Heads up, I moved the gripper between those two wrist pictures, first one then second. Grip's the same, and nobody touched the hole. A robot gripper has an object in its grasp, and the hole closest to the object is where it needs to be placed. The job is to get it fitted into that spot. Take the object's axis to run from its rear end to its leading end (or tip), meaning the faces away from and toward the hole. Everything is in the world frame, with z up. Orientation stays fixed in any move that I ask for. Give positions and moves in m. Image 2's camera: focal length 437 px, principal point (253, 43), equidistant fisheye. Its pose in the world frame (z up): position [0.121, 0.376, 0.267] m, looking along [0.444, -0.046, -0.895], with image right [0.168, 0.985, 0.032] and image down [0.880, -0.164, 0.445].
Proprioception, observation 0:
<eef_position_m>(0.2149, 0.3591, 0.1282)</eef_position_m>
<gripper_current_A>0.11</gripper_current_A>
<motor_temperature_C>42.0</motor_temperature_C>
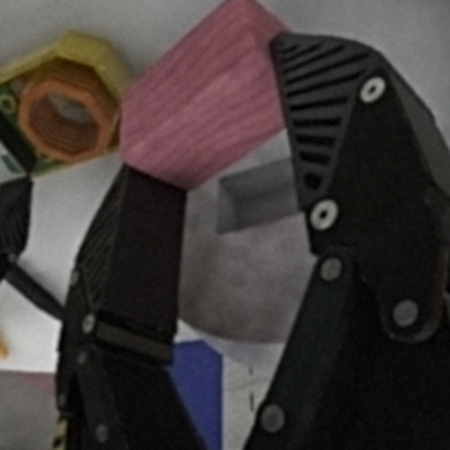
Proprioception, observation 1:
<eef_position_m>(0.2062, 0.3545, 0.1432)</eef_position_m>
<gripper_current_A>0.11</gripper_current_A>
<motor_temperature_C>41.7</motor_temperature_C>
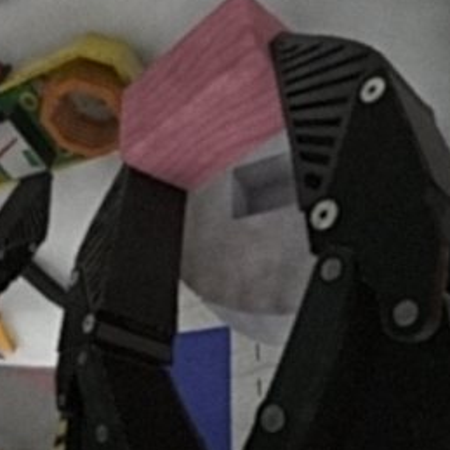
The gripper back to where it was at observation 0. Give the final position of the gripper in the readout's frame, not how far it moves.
(0.2149, 0.3591, 0.1282)
